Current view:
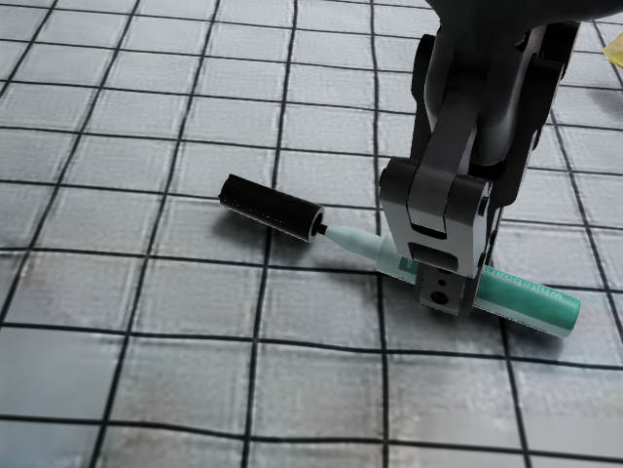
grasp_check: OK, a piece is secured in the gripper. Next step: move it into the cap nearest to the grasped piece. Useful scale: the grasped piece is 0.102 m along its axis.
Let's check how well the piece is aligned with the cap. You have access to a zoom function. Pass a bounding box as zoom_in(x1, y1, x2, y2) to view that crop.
zoom_in(280, 170, 390, 280)
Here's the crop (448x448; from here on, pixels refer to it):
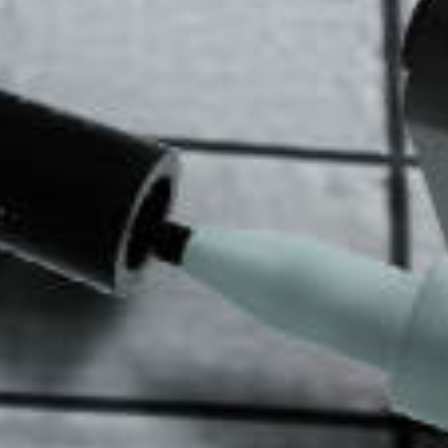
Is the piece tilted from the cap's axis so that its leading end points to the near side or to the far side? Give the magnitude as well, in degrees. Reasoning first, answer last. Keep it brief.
If it were straight, the piece would be seen about 75° from end-on
It's seen about 75° from end-on
Its tail end leans 75 - 75 = 0°
Final answer: 0°
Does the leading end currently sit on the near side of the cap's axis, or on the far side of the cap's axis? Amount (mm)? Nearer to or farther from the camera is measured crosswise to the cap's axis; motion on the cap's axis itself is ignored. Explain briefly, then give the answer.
Leading end at [161, 238], cap at [148, 223]
Gap along the axis ≈ 2.2 mm
Pushed straight in, it lands at [141, 231]
Its miss has a component of 3.7 px to the near side
Scale that way ≈ 2.64 px/mm
Offset = 3.7 / 2.64 = 1.4 mm
Final answer: Near side, 1.4 mm
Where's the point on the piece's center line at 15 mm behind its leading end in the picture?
[301, 289]
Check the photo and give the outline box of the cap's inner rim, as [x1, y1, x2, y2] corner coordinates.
[125, 174, 170, 271]
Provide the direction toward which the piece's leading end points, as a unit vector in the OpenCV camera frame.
[-0.91, -0.33, 0.27]
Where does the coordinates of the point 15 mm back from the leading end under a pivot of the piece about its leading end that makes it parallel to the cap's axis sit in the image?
[300, 292]
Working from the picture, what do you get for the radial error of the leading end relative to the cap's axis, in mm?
1.7 mm
